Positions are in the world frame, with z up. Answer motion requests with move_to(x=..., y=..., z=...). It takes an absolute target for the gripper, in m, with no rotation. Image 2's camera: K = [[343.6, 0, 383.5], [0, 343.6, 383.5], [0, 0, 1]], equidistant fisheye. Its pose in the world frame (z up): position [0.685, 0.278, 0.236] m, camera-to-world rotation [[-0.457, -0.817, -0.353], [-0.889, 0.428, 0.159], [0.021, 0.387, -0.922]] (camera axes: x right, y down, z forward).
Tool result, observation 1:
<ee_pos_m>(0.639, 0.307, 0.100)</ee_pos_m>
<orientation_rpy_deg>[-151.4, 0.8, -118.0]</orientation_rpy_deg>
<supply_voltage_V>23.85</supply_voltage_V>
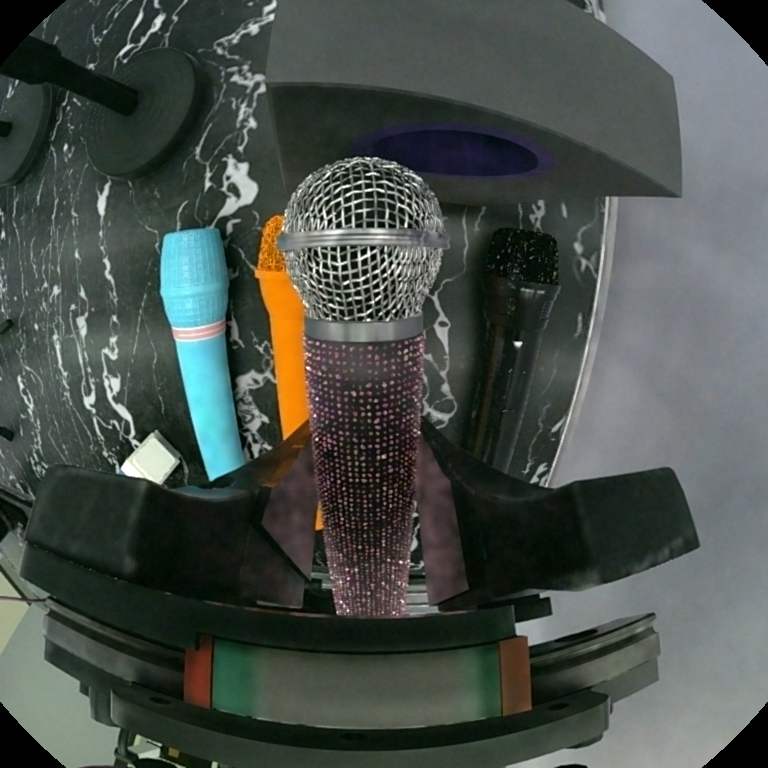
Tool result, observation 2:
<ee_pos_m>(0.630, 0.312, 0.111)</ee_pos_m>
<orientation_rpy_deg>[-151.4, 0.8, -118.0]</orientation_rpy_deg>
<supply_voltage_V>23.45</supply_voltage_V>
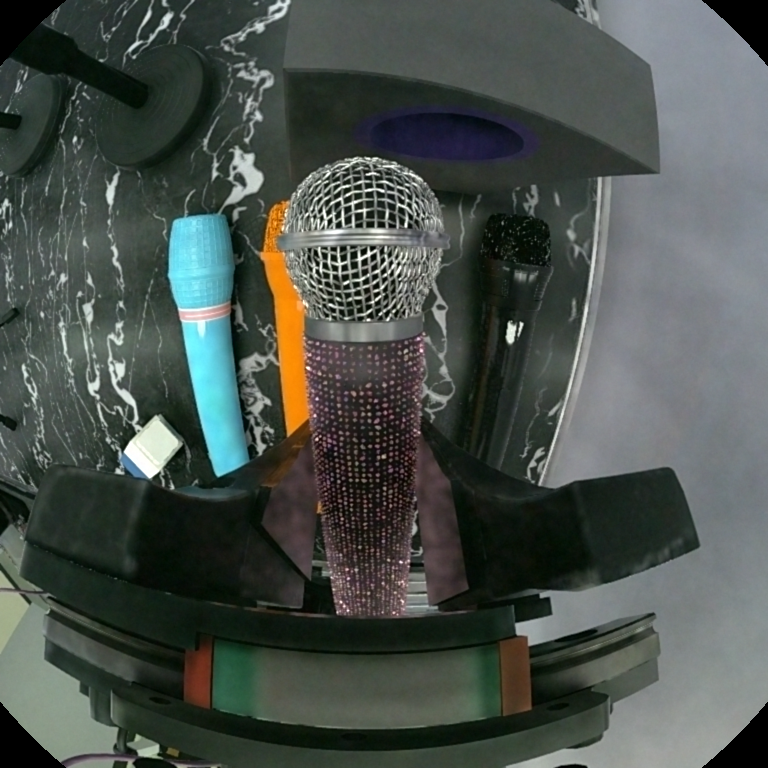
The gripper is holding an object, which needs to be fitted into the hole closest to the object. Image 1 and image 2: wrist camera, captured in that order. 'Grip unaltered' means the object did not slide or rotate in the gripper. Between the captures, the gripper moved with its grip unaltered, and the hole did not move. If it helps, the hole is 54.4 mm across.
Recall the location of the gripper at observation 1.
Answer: (0.639, 0.307, 0.100)
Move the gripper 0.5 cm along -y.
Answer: move_to(x=0.630, y=0.307, z=0.111)
